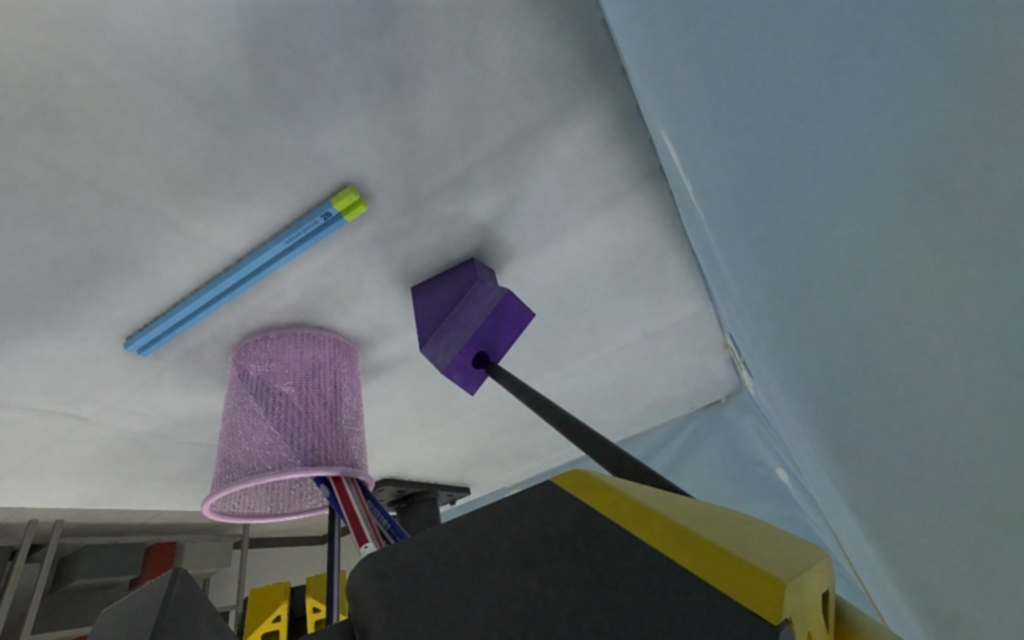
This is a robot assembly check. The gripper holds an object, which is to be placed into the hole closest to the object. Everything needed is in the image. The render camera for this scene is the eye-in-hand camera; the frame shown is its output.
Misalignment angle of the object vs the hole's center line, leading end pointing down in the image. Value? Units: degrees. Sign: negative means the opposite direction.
6

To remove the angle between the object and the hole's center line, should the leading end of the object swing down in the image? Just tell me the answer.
no

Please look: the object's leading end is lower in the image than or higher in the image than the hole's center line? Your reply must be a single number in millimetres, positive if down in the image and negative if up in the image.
3.3

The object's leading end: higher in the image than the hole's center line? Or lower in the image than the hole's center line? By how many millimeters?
lower, 3.3 mm

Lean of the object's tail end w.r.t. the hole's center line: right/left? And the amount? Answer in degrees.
left, 6°

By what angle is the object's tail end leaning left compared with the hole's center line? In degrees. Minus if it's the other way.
6

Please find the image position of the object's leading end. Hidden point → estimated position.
(491, 368)

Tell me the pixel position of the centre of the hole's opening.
(481, 360)

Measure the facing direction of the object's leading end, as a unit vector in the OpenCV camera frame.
[-0.36, -0.12, 0.93]

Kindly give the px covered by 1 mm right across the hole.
1.9

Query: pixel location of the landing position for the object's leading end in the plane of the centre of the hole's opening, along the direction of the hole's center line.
(487, 365)
